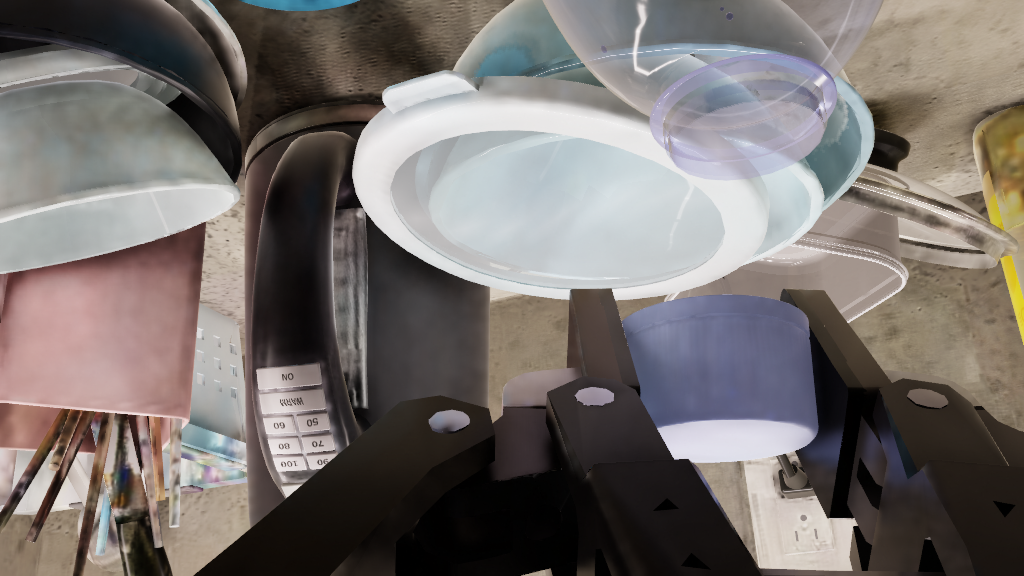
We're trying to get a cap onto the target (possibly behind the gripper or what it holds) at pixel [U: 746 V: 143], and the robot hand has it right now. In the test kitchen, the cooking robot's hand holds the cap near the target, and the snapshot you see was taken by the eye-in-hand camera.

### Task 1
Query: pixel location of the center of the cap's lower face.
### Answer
(710, 328)
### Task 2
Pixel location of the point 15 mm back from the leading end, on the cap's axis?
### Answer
(717, 420)
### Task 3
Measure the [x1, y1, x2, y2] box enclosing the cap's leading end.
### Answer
[615, 293, 808, 358]
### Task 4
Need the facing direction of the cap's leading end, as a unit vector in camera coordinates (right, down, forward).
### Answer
[0.00, -0.93, 0.38]
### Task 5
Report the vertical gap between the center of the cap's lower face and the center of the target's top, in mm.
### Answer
29.7 mm
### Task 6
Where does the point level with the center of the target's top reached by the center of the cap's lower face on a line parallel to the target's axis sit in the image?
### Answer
(688, 166)
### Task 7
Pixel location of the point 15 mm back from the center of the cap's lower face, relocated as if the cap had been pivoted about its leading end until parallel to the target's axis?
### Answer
(722, 420)
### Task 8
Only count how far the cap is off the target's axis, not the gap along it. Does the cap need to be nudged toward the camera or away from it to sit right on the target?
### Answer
Toward it
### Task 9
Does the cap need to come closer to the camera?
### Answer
Yes.
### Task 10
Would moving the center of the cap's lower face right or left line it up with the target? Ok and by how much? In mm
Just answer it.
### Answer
right, 10.0 mm
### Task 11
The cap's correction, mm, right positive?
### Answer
10.0 mm
